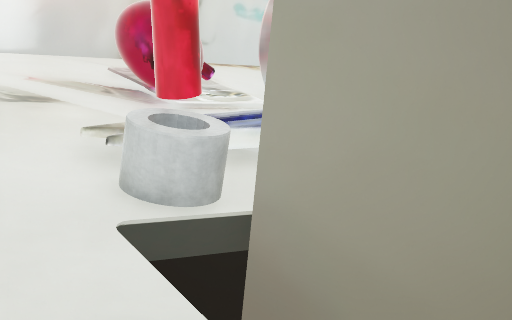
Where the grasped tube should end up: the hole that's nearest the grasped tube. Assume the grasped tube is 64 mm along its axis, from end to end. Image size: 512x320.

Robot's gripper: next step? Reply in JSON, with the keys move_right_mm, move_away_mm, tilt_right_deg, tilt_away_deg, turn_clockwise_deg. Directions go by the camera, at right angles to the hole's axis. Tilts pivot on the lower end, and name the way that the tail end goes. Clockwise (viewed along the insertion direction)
{"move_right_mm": 1.0, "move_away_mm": -2.9, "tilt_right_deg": 7, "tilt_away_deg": 3, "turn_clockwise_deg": 0}
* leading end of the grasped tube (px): (178, 95)
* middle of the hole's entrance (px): (179, 121)
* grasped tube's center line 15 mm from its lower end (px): (178, 45)
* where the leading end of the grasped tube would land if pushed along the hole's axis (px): (175, 118)
